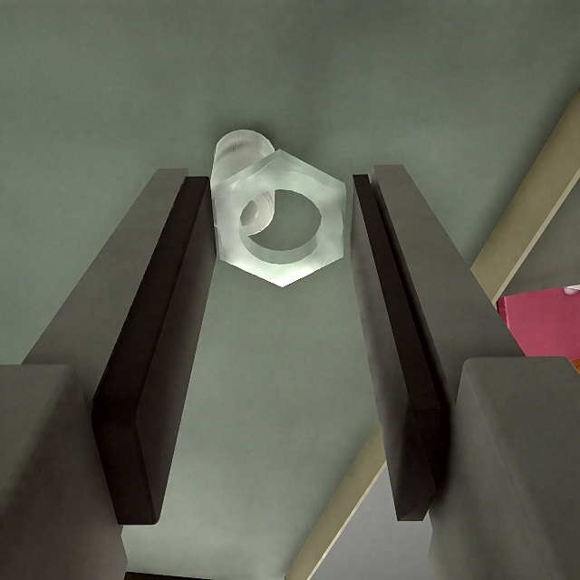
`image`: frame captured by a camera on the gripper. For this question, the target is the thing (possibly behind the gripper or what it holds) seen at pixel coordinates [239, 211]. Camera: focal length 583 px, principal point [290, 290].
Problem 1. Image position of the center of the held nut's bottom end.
[280, 215]

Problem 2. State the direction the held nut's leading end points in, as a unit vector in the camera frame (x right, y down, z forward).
[-0.01, -0.57, 0.82]

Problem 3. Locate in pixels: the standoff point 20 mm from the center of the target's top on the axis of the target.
[231, 294]

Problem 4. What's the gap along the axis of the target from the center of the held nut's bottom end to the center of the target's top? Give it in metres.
0.011 m

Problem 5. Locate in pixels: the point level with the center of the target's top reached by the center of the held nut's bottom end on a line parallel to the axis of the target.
[281, 174]

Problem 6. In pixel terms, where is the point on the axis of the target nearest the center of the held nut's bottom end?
[235, 253]

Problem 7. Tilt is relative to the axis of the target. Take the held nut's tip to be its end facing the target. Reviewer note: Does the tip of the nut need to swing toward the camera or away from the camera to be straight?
The tip needs to swing 6.7° toward the camera.

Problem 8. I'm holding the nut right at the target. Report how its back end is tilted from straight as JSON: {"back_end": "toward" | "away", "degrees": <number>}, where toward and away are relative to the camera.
{"back_end": "toward", "degrees": 6.7}

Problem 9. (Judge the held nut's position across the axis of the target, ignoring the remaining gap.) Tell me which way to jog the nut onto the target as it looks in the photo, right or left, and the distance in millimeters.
Left, 6 millimeters

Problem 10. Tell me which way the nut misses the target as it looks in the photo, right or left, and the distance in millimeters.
Right, 6 millimeters

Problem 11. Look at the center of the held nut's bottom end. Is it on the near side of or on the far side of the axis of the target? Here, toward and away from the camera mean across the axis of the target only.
Near side
